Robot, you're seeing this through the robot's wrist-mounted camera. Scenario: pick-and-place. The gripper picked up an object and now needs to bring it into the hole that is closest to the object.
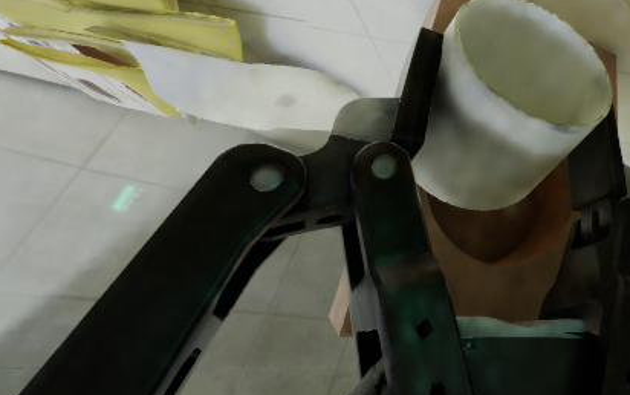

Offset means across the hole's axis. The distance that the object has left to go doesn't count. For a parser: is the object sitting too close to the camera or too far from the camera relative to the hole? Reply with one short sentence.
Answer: It is too close to the camera.

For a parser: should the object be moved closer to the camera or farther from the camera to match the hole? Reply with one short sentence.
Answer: It should be moved farther from the camera.

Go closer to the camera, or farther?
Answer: Farther.

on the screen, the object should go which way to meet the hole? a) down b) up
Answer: a

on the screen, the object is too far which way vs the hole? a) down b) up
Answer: b

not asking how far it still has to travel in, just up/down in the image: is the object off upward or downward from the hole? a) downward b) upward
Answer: b

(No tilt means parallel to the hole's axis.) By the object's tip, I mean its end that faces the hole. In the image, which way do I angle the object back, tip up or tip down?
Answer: Tip up

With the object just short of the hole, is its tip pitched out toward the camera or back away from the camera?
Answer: Out toward the camera
